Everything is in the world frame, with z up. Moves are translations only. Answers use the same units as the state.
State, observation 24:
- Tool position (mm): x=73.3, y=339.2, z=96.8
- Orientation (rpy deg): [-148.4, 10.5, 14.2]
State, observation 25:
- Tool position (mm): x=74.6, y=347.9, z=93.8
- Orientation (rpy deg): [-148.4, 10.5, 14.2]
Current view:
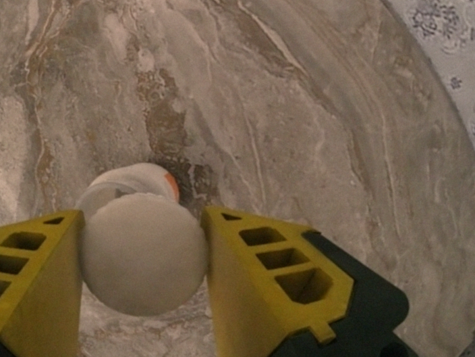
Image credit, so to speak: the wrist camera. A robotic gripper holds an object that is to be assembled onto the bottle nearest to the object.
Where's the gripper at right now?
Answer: x=74.6, y=347.9, z=93.8
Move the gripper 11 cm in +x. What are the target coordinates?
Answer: x=184.6, y=347.9, z=93.8
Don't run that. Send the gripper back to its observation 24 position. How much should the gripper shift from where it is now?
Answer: x=-1.3, y=-8.7, z=3.0
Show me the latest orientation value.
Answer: [-148.4, 10.5, 14.2]
